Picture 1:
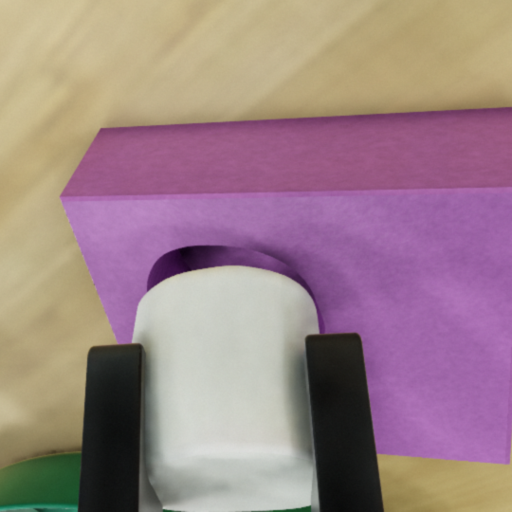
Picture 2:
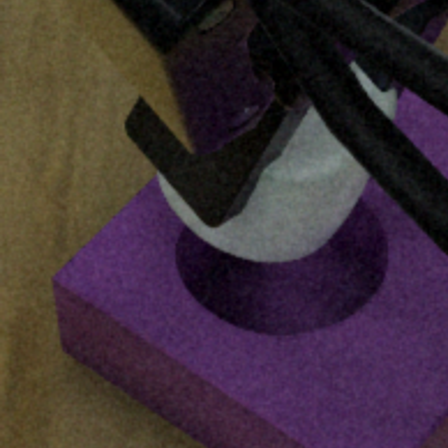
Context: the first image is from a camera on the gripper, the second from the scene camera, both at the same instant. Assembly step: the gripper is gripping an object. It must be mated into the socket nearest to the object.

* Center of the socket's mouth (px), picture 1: [232, 314]
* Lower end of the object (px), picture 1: [228, 305]
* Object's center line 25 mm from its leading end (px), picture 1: [232, 464]
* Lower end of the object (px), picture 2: [245, 192]
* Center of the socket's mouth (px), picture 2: [281, 254]
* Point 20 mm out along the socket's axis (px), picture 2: [277, 178]
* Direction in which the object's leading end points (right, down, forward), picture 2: [-0.38, 0.54, 0.76]
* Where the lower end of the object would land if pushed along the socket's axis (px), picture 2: [247, 216]
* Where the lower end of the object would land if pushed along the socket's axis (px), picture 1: [236, 276]
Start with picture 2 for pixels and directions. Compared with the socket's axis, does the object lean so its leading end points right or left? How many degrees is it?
Left, 20°
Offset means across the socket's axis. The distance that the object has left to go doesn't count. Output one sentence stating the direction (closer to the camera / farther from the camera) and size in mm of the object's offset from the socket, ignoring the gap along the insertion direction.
The object is 7.6 mm farther from the camera.
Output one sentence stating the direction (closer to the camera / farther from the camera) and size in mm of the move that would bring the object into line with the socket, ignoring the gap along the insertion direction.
Move it 7.6 mm closer to the camera.
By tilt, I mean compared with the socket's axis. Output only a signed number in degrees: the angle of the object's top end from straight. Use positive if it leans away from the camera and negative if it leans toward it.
-5
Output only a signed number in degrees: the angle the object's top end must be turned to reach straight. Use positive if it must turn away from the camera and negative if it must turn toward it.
5
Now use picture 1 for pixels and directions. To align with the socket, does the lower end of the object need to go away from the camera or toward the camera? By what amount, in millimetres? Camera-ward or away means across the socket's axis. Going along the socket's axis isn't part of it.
Away, 8.9 mm
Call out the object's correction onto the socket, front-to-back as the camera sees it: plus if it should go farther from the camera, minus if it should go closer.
+8.9 mm
